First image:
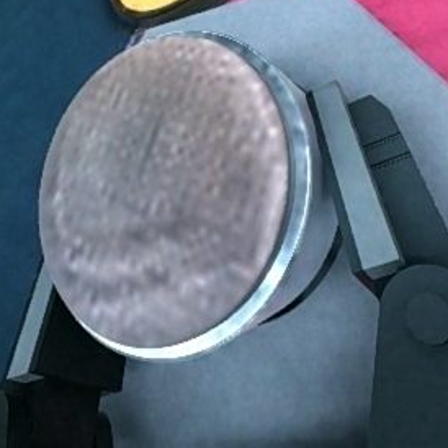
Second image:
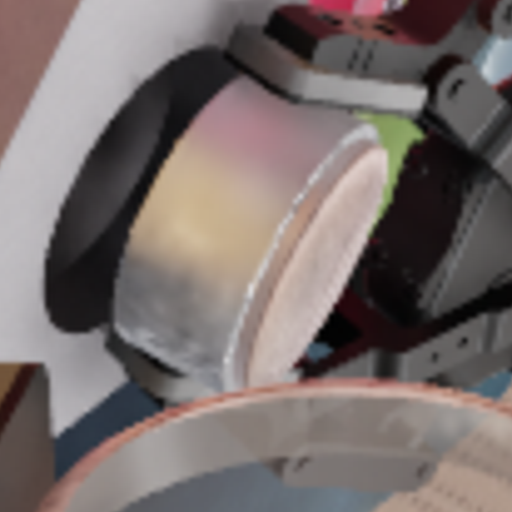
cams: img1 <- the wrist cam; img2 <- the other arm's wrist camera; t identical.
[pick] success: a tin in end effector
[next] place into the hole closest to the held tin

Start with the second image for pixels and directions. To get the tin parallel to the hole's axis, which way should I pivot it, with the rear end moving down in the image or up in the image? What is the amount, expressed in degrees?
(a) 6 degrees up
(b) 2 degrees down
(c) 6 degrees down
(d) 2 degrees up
b

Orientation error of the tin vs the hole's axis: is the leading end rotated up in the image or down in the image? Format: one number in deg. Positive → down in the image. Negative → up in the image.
2

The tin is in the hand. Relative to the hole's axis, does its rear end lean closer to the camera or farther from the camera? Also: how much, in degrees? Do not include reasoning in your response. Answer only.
Farther, 4 degrees

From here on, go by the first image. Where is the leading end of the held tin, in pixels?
(220, 181)

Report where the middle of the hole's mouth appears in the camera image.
(230, 183)

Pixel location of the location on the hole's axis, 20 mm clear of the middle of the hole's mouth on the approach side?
(187, 171)

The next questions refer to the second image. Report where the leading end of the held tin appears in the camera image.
(195, 205)

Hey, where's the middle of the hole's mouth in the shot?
(146, 192)

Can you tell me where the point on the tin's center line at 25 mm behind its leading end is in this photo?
(307, 265)

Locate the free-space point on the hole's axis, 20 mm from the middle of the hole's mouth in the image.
(230, 241)

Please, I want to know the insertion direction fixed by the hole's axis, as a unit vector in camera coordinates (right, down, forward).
[-0.84, -0.44, 0.32]

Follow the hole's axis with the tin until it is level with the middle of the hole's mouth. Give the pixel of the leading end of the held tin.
(154, 182)

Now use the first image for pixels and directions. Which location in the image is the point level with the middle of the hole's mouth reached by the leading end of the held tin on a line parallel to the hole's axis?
(238, 186)
